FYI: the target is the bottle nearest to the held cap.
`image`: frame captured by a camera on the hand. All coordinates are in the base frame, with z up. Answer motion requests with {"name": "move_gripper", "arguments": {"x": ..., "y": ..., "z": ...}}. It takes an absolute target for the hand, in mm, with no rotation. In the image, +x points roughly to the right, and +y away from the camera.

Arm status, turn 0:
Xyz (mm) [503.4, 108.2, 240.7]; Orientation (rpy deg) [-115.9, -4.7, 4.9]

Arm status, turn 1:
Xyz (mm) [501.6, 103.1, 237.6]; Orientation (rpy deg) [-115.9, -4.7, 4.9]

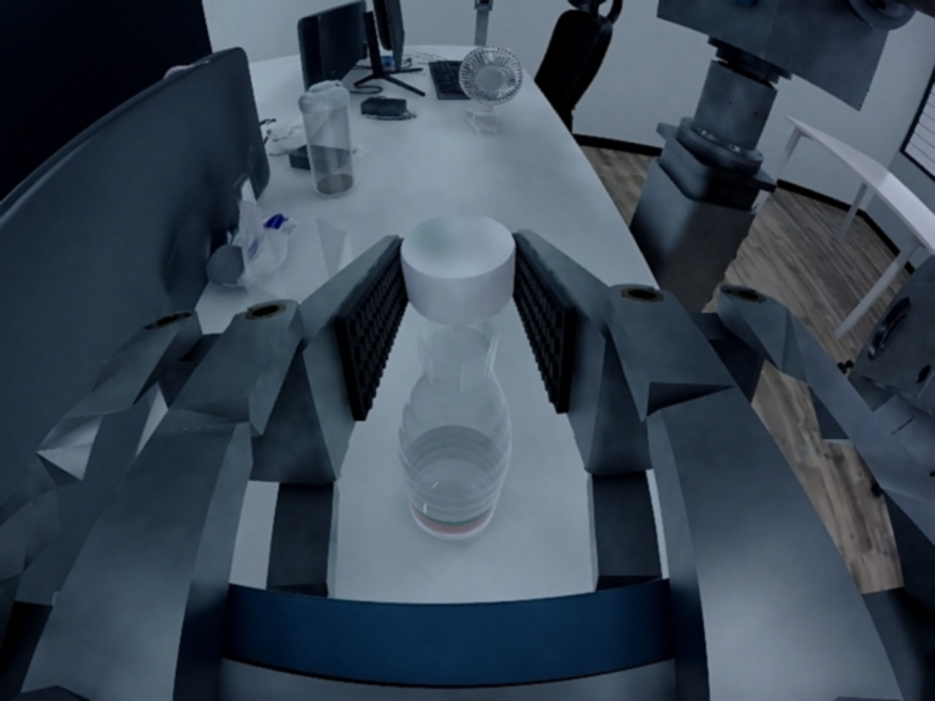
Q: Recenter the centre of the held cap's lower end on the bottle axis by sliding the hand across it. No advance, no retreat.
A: {"name": "move_gripper", "arguments": {"x": 501.7, "y": 99.1, "z": 237.6}}
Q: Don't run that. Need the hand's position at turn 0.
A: [503.4, 108.2, 240.7]
